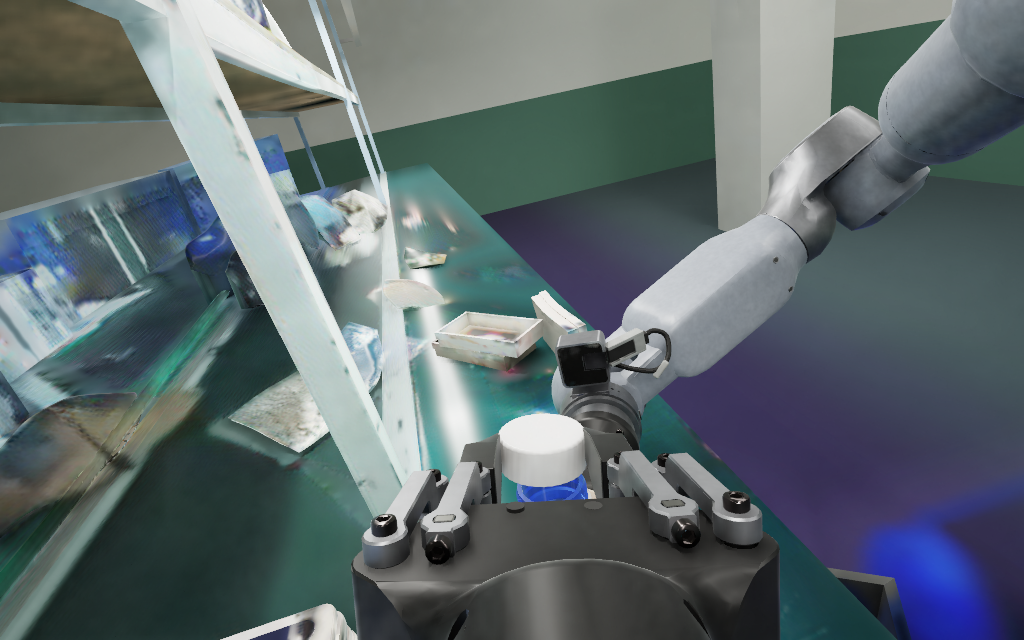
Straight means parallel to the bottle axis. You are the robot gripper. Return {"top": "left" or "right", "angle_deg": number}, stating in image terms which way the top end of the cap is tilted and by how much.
{"top": "right", "angle_deg": 8}
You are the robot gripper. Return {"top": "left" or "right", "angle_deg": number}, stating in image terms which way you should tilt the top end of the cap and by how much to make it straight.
{"top": "left", "angle_deg": 8}
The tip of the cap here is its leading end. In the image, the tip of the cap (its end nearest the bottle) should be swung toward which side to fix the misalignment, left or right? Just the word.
right
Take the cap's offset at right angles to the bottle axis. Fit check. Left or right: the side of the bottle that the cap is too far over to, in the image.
Left
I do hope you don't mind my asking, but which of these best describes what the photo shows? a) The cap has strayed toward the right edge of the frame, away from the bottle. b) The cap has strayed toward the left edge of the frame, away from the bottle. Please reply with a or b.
b
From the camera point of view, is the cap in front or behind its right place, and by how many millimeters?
In front, 6.0 mm
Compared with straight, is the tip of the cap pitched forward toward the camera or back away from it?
The tip is pitched forward toward the camera.
